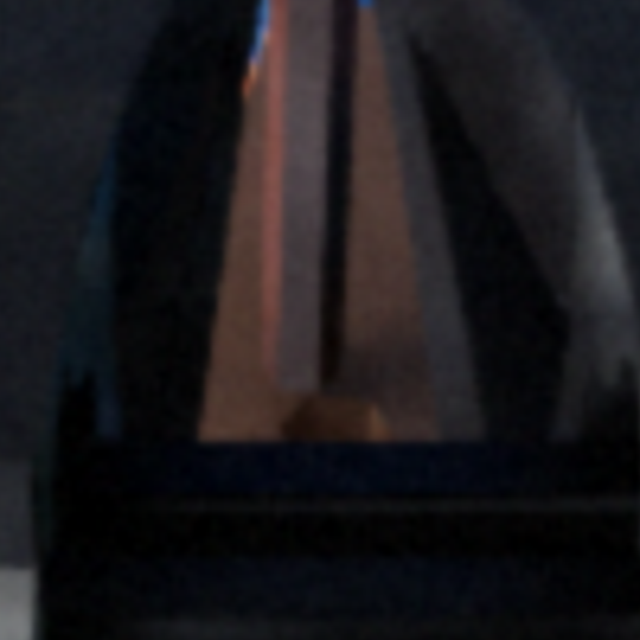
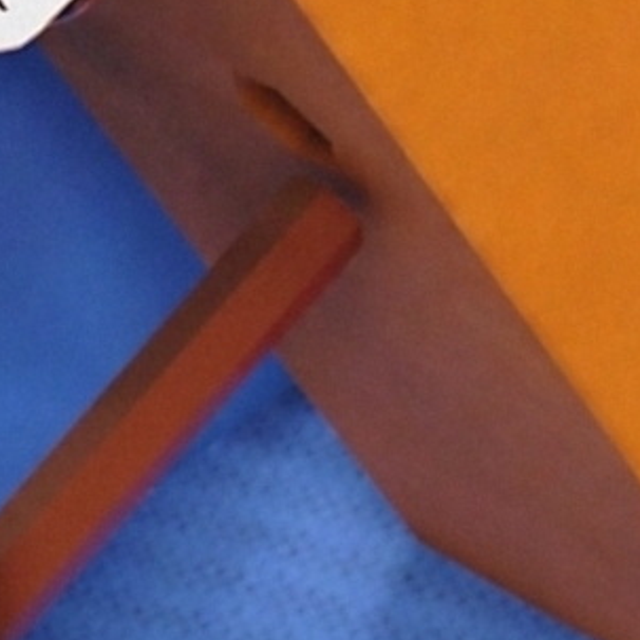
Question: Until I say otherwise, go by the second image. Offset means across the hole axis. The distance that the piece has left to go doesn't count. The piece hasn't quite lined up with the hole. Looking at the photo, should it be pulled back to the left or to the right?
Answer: It should be pulled back to the left.
